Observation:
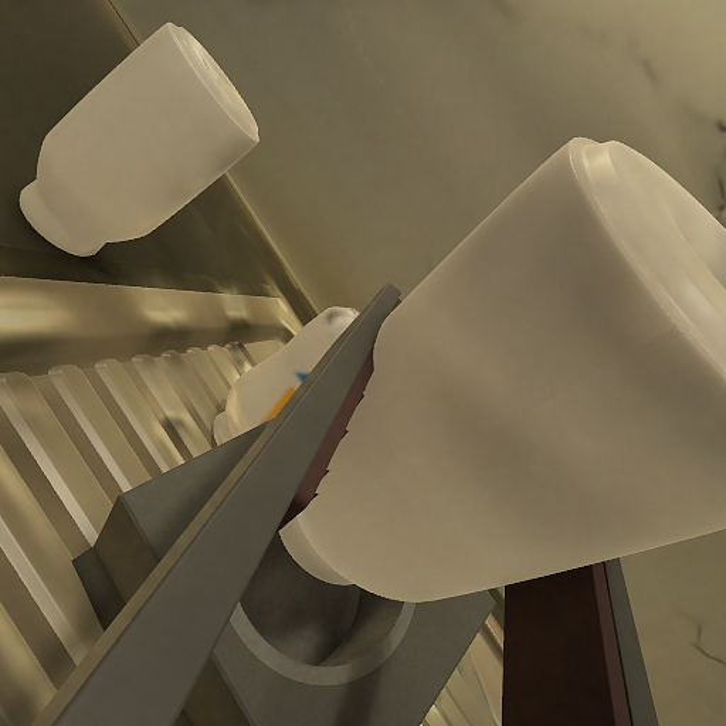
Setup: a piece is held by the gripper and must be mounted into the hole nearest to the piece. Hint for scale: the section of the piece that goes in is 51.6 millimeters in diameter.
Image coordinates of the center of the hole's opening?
(327, 548)
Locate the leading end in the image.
(336, 511)
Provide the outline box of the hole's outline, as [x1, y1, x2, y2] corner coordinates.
[229, 455, 408, 666]
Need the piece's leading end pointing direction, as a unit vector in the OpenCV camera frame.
[-0.52, 0.51, 0.68]
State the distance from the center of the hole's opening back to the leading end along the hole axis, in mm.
8 mm
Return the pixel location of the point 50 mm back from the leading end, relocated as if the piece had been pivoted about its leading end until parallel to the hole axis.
(457, 430)
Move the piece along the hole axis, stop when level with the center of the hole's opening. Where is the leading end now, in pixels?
(321, 521)
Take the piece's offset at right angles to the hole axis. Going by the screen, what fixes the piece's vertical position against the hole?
Bring it lower
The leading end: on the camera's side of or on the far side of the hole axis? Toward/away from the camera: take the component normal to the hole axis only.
Far side
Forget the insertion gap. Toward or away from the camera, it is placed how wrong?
Too far away from the camera
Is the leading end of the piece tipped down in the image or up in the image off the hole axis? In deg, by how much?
Up, 1°
